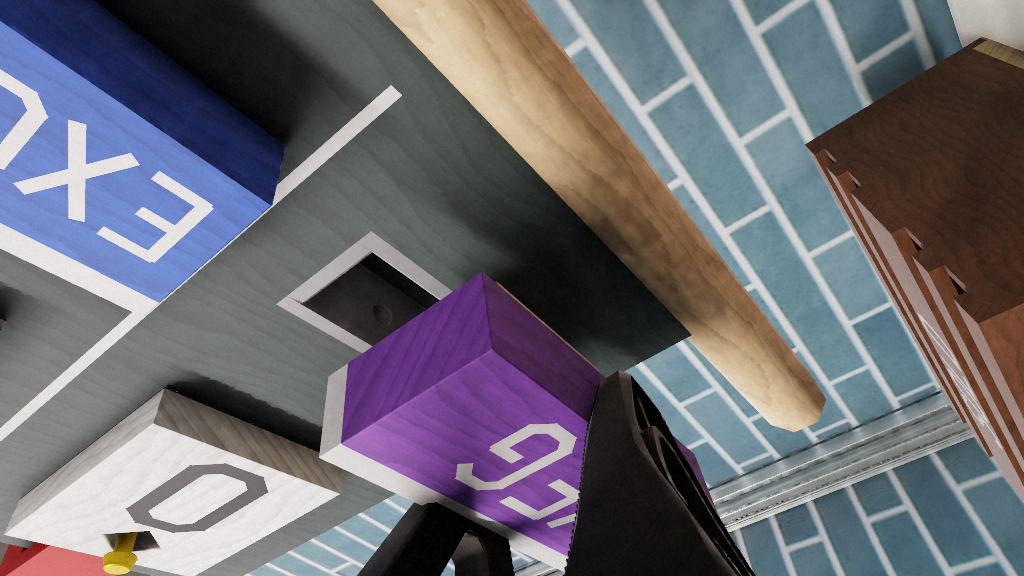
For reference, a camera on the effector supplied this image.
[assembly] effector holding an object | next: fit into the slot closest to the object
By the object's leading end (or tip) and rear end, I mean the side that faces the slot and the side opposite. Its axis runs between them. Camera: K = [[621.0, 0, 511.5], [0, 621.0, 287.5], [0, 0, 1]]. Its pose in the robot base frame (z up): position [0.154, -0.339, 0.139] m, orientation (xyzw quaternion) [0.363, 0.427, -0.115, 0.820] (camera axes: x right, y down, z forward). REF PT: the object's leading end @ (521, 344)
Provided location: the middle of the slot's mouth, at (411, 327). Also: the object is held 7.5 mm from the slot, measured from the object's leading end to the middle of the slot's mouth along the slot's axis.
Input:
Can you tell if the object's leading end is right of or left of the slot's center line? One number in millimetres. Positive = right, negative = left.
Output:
+23.7

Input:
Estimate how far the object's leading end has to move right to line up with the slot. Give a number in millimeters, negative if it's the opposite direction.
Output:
-23.7

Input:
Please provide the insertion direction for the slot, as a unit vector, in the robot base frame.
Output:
[0.00, -1.00, 0.01]

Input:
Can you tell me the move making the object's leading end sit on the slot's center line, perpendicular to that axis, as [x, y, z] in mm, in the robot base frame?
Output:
[-15.1, 0.2, 18.3]

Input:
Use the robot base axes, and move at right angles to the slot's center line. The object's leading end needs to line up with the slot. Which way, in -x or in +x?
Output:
-x

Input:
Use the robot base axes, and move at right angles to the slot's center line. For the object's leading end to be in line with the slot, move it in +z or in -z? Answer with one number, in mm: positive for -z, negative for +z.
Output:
-18.3

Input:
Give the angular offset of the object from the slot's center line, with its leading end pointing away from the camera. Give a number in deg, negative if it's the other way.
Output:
+3

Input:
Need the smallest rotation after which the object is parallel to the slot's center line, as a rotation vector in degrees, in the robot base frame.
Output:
[1, 0, -2]

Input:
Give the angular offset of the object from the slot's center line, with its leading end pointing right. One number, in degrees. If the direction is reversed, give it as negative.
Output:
0

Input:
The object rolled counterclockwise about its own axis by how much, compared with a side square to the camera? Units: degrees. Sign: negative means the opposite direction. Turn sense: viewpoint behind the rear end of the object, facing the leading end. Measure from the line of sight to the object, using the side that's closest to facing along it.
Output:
+30
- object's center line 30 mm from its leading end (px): (543, 464)
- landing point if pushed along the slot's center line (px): (516, 318)
